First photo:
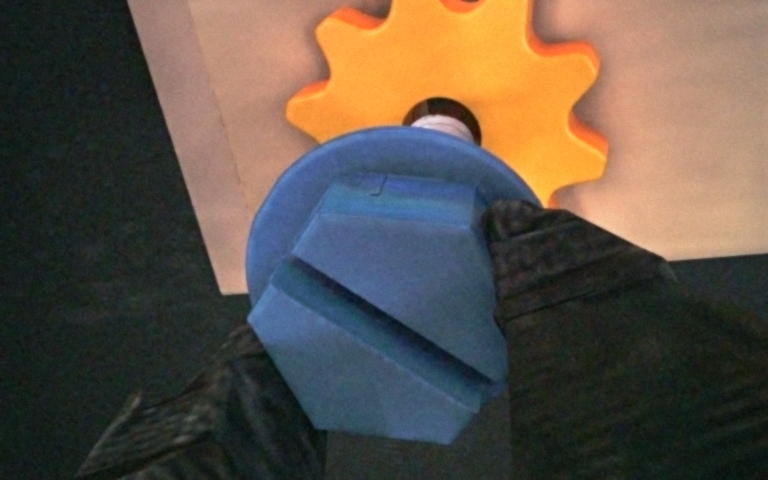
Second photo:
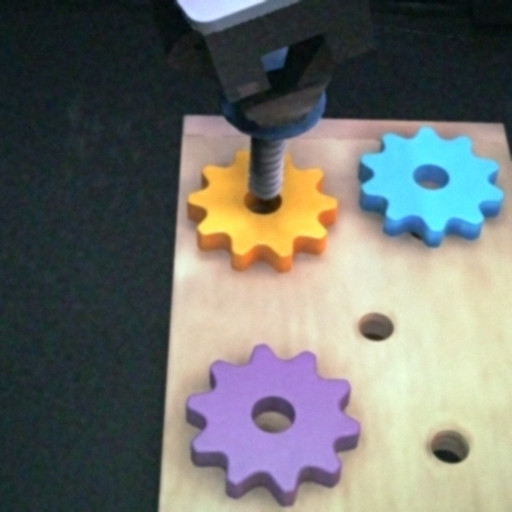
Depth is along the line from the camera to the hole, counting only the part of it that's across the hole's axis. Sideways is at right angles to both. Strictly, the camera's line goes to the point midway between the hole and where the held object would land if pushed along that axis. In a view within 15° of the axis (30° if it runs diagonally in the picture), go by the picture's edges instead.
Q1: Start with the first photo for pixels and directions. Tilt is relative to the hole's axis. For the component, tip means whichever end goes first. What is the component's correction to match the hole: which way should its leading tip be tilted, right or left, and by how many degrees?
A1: Right, 4.9 degrees
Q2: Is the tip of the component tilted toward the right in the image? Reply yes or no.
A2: no
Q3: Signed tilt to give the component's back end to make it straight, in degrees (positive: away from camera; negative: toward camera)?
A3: +4.8°
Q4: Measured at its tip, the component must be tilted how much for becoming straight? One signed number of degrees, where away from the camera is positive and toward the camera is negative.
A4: -4.8°
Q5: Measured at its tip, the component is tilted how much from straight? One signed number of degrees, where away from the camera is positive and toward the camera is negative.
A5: +4.8°
